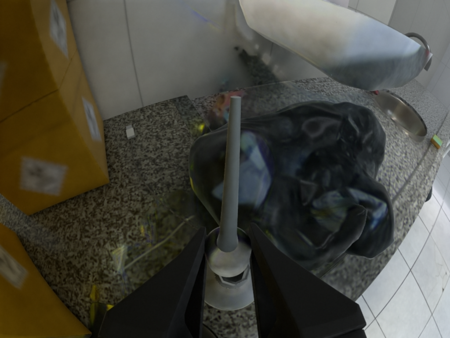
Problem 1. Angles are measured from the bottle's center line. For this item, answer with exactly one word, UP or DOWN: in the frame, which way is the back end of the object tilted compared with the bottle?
UP

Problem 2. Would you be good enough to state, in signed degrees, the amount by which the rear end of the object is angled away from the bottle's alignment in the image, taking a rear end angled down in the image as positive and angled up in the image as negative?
-7°

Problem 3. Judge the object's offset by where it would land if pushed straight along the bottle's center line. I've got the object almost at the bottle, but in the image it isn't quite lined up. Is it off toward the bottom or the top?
top

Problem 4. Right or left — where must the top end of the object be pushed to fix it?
It must be pushed to the right.

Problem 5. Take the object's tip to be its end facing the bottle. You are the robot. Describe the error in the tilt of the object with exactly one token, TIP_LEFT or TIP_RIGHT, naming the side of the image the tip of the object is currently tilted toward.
TIP_RIGHT

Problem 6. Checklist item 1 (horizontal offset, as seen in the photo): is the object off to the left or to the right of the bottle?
Left

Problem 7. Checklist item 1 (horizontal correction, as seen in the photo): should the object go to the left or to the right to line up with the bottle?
Right
